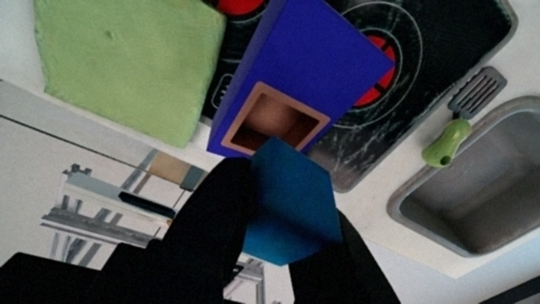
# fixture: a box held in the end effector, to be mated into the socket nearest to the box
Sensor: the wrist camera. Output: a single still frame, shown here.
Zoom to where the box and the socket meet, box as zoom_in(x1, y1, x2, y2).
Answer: zoom_in(170, 50, 400, 280)
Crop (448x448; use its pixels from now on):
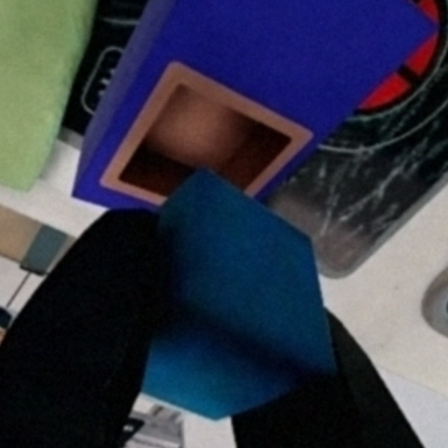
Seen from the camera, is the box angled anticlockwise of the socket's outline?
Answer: No
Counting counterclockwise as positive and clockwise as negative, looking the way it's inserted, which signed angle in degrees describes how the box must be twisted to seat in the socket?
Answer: 6°
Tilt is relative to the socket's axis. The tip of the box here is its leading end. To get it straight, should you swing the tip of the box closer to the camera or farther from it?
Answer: closer
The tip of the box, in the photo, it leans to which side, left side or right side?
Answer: right
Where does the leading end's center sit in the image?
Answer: [213, 239]
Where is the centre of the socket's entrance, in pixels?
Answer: [202, 160]
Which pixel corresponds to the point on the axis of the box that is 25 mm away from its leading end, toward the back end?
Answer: [206, 349]
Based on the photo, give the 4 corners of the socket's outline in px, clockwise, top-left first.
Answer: [178, 80], [294, 139], [219, 216], [116, 179]
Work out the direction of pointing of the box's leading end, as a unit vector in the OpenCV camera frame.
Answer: [0.08, -0.67, 0.74]
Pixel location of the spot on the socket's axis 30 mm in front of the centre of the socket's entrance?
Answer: [212, 256]
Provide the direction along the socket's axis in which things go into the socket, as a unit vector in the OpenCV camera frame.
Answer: [-0.06, -0.74, 0.67]
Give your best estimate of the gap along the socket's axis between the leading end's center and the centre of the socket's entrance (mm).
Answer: 25.7 mm
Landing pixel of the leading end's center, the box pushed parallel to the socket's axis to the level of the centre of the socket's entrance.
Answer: [204, 161]
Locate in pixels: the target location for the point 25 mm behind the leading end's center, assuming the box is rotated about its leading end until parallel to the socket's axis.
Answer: [225, 355]
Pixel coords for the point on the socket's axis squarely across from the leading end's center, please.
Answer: [211, 239]
